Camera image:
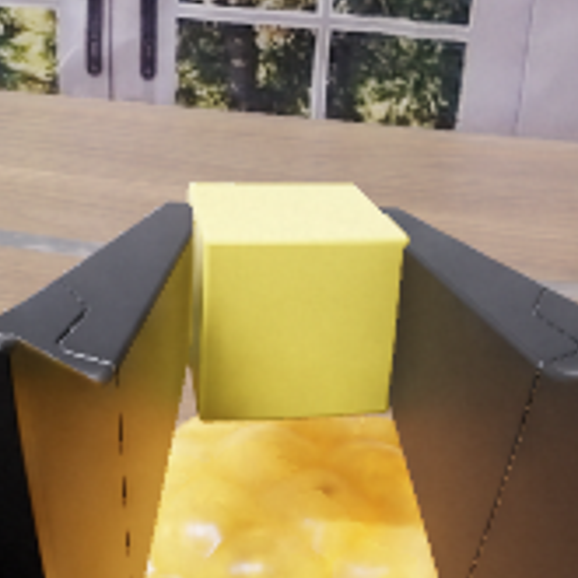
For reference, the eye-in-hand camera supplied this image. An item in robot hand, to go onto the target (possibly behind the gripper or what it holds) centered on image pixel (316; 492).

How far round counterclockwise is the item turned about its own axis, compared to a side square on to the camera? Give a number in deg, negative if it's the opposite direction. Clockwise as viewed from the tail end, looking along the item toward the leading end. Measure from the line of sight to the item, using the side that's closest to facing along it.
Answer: 12.2
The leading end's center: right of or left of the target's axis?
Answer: Left
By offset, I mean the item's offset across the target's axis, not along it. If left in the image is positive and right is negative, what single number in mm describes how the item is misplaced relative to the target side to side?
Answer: +7 mm
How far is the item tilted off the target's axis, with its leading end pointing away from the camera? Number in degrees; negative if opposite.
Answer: -7.4
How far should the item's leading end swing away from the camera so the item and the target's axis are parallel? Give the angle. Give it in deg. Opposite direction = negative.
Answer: 7.4
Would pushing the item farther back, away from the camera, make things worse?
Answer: Yes
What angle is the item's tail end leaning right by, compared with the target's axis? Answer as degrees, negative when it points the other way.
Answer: -1.3
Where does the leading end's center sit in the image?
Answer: (279, 375)
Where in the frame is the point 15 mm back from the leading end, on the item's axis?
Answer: (285, 276)
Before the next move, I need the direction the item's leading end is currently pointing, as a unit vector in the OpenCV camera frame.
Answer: [-0.05, 0.99, 0.16]
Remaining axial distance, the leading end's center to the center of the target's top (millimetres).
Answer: 19 mm
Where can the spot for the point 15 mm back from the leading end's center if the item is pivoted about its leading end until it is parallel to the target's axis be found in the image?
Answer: (287, 283)
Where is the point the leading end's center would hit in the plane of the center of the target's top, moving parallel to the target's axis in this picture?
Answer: (269, 473)
